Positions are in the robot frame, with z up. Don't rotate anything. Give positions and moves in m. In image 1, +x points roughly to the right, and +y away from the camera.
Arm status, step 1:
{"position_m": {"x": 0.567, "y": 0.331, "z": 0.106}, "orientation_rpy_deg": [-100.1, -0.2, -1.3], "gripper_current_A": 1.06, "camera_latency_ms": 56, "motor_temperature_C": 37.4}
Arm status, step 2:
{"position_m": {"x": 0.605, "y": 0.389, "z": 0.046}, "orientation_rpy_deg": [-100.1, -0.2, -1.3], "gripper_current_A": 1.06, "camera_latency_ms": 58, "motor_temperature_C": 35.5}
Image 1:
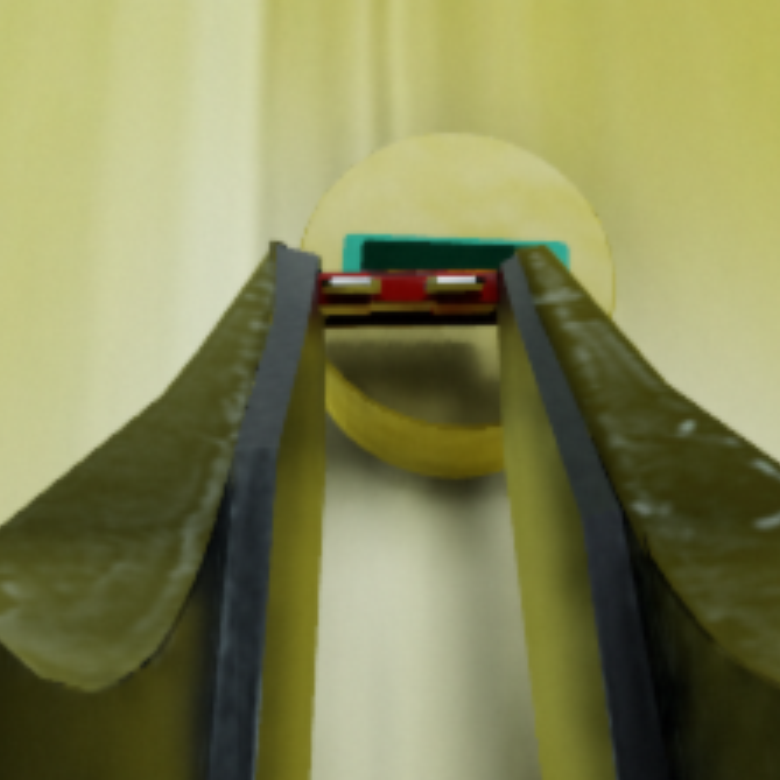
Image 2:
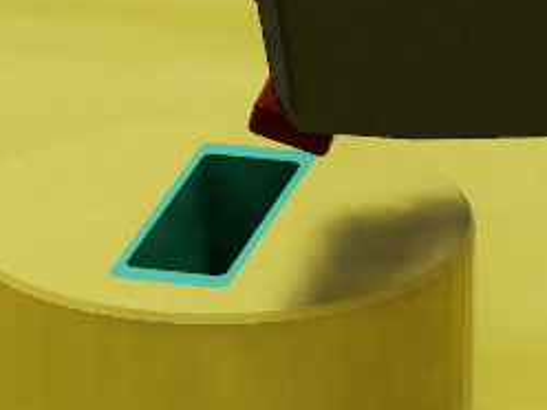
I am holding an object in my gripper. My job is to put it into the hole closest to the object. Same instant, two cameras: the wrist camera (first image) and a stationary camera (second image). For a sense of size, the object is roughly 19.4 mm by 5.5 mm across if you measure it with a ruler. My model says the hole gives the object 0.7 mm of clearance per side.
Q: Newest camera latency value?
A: 58 ms

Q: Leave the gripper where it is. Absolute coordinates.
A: {"x": 0.605, "y": 0.389, "z": 0.046}
